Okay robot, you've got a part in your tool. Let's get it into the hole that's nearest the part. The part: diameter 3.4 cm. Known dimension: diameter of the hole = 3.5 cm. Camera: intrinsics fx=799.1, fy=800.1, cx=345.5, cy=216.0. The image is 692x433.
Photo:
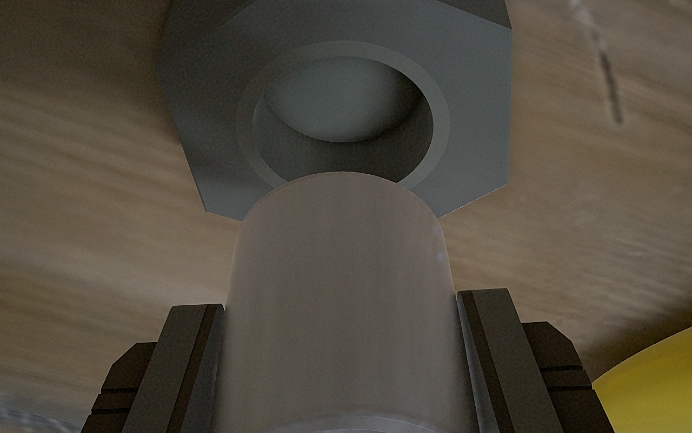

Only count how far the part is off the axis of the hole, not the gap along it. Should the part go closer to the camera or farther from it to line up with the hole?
Farther
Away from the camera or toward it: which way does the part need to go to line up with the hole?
away
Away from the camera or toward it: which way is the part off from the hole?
toward
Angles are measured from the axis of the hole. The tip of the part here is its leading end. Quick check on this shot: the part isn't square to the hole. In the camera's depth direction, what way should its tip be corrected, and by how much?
Toward the camera, 7°
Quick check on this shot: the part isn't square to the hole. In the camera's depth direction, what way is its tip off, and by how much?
Away from the camera, 7°
